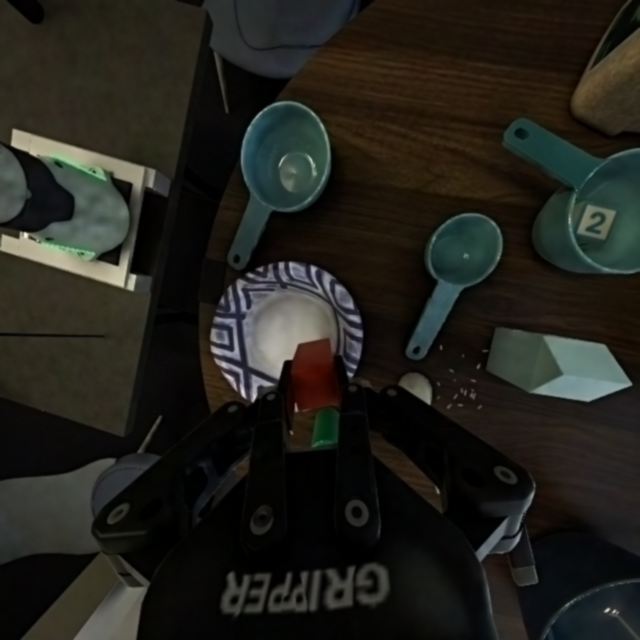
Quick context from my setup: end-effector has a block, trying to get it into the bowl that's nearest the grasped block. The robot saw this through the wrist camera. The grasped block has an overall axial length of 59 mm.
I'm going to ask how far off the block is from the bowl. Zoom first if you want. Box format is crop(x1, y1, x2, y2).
crop(160, 170, 470, 480)
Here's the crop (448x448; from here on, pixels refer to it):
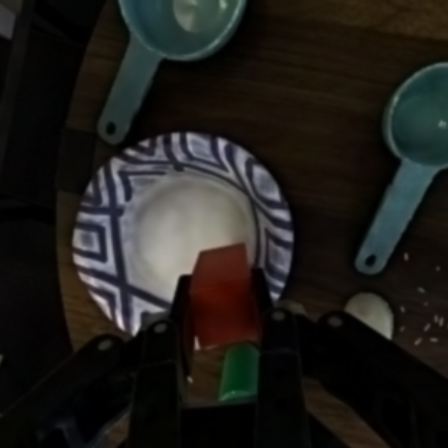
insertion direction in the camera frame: [0.06, -0.11, 0.99]
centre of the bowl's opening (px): (180, 246)
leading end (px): (226, 268)
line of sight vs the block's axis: 21 deg
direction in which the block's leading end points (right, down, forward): [0.01, -0.19, 0.98]
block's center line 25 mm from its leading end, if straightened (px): (223, 280)

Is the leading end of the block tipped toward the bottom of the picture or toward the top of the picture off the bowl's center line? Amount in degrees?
5 deg up

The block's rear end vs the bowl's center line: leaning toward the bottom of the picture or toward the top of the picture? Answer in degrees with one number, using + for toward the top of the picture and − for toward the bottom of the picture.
-5

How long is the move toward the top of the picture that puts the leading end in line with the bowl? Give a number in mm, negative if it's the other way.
11.1

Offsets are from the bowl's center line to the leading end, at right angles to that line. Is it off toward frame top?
No

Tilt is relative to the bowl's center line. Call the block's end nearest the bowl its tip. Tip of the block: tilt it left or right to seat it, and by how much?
Right by 3°

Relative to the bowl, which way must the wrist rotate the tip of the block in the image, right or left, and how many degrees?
Right, 3 degrees
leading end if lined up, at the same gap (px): (176, 250)

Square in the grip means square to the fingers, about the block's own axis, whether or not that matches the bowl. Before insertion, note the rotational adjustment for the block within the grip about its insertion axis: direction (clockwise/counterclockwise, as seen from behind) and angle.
Clockwise, 7°

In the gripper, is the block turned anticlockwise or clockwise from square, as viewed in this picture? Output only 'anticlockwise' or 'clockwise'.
anticlockwise

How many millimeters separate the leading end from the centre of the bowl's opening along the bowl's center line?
Hard to tell from this far: about 7 to 29 mm. A closer look would help.
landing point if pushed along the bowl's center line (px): (228, 263)
